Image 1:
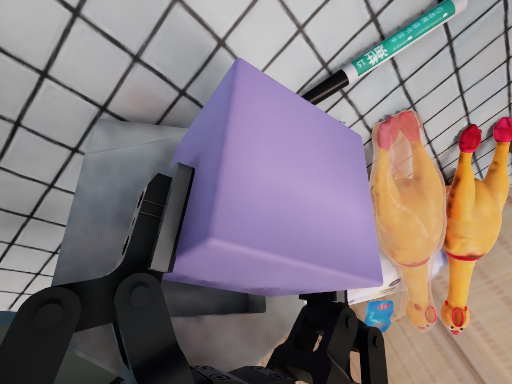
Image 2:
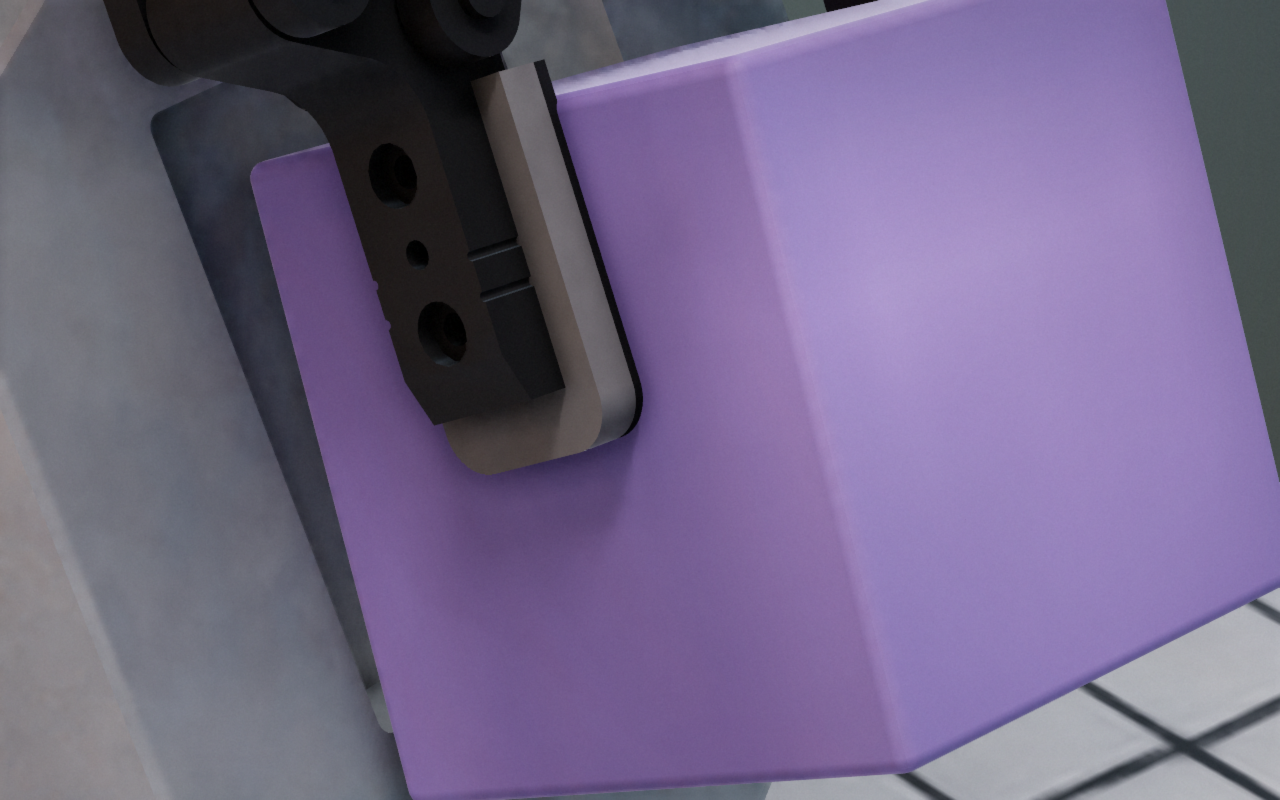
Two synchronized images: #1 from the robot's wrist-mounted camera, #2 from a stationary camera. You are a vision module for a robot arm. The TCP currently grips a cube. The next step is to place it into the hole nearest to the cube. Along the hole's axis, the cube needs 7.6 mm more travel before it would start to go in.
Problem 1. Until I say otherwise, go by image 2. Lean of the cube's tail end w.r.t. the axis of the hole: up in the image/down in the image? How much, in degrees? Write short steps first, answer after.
Leading end at (546, 410)
50 mm back along its center line: (887, 358)
If it were straight, that would be at (885, 353)
The difference has a component of 5.2 px down in the image
At about 9.67 px/mm, that's 5.2 / 9.67 = 0.5 mm
Its tail end leans asin(0.5 / 50) = 1° that way, so its leading end points up in the image
So: down, 1°
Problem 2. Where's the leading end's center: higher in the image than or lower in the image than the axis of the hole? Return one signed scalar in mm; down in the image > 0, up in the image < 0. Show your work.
Leading end at (546, 410), hole at (482, 313)
Gap along the axis ≈ 7.6 mm
Pushed straight in, it lands at (499, 418)
Its miss has a component of 106.8 px down in the image
Scale that way ≈ 8.87 px/mm
Offset = 106.8 / 8.87 = 12.0 mm
So: 12.0
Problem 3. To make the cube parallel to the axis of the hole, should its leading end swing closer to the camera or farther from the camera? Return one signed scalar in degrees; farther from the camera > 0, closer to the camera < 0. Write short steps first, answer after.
Leading end at (546, 410)
50 mm back along its center line: (887, 358)
If it were straight, that would be at (885, 353)
The difference has a component of 1.5 px farther from the camera
At about 6.23 px/mm, that's 1.5 / 6.23 = 0.2 mm
Its tail end leans asin(0.2 / 50) = 0° that way
So: 0
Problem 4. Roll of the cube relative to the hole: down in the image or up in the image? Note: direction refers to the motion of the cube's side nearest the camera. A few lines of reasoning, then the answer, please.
Across its leading end, its midline runs from (468, 104) to (622, 712)
Matched to the hole, that would run from (439, 115) to (649, 697)
So it's rolled about 8° up in the image
So: up
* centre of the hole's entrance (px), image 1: (210, 245)
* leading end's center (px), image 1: (222, 222)
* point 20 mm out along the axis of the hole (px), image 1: (227, 237)
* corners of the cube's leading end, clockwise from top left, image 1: (175, 147), (275, 188), (270, 297), (140, 276)
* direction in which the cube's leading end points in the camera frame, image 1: [-0.56, 0.36, 0.75]
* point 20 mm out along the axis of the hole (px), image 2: (608, 288)
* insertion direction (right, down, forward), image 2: [-0.72, 0.12, 0.69]
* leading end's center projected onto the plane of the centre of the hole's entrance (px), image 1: (216, 225)
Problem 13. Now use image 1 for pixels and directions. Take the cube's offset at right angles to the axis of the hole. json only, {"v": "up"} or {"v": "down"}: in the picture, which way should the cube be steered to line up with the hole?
{"v": "down"}
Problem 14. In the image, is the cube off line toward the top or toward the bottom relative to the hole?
Toward the top
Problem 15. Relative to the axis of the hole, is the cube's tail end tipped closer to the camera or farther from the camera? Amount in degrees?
0°
